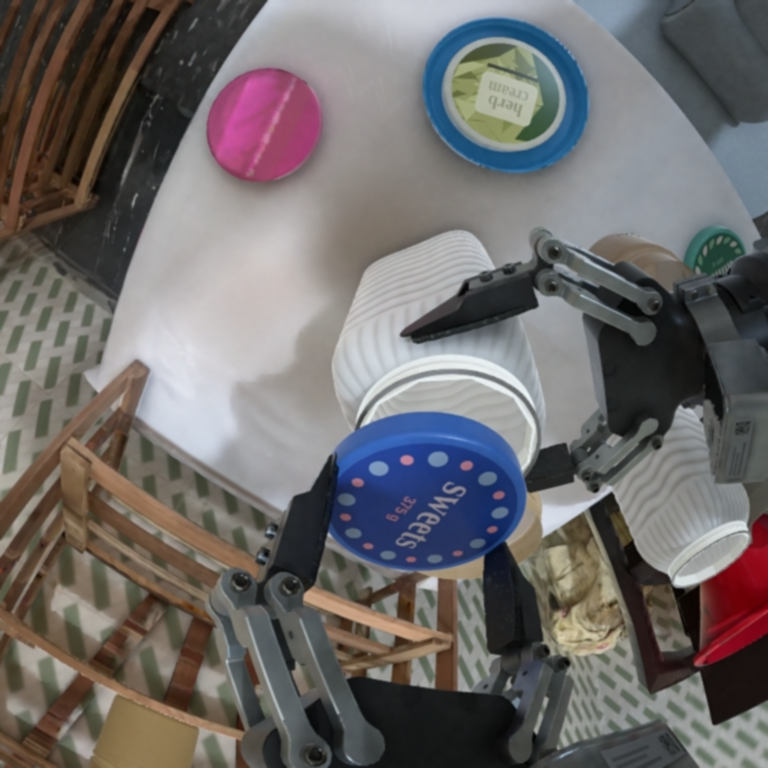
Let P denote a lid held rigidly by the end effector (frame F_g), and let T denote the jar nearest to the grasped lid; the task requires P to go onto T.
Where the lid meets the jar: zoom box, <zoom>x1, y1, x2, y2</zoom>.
<zoom>230, 260, 610, 640</zoom>
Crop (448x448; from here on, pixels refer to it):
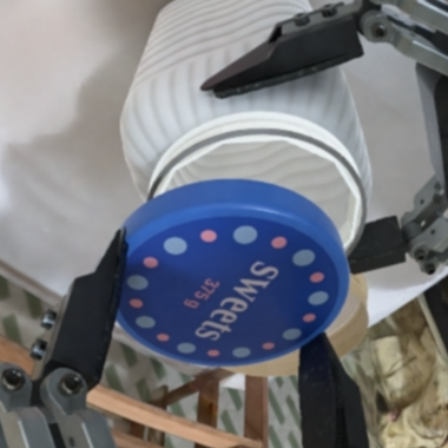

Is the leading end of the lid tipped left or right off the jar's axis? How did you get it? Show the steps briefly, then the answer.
Leading end at (226, 276)
10 mm back along its center line: (227, 296)
If it were straight, that would be at (226, 297)
The difference has a component of 1.1 px right
At about 2.82 px/mm, that's 1.1 / 2.82 = 0.4 mm
Its tail end leans asin(0.4 / 10) = 2° that way, so its leading end points left
Answer: Left

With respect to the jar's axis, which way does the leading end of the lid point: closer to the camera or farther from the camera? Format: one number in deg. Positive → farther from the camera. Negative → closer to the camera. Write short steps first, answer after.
Leading end at (226, 276)
10 mm back along its center line: (227, 296)
If it were straight, that would be at (226, 297)
The difference has a component of 0.9 px closer to the camera
At about 1.71 px/mm, that's 0.9 / 1.71 = 0.5 mm
Its tail end leans asin(0.5 / 10) = 3° that way, so its leading end points farther from the camera
Answer: +3

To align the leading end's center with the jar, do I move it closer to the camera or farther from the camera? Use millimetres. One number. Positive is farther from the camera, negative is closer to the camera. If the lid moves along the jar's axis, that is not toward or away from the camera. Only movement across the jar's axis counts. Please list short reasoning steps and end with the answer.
Leading end at (226, 276), jar at (256, 226)
Gap along the axis ≈ 15.6 mm
Pushed straight on, it lands at (227, 247)
Its miss has a component of 19.3 px farther from the camera
Scale that way ≈ 1.84 px/mm
Offset = 19.3 / 1.84 = 10.5 mm
Answer: -10.5
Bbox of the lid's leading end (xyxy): [108, 178, 343, 344]
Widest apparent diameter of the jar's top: 223 px
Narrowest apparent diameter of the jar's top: 165 px
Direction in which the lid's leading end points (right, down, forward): [0.05, -0.50, 0.86]
